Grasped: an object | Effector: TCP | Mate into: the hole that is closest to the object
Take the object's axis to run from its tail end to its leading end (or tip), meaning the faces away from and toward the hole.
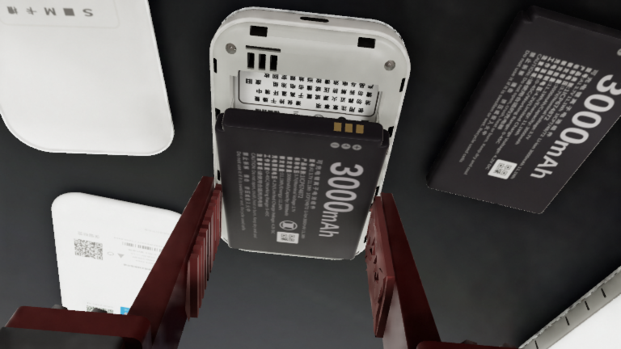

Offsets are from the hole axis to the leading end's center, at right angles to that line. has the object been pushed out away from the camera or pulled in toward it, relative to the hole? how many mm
pulled in toward the camera, 5 mm
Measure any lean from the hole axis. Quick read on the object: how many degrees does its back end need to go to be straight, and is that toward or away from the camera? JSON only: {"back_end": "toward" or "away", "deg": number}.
{"back_end": "toward", "deg": 13}
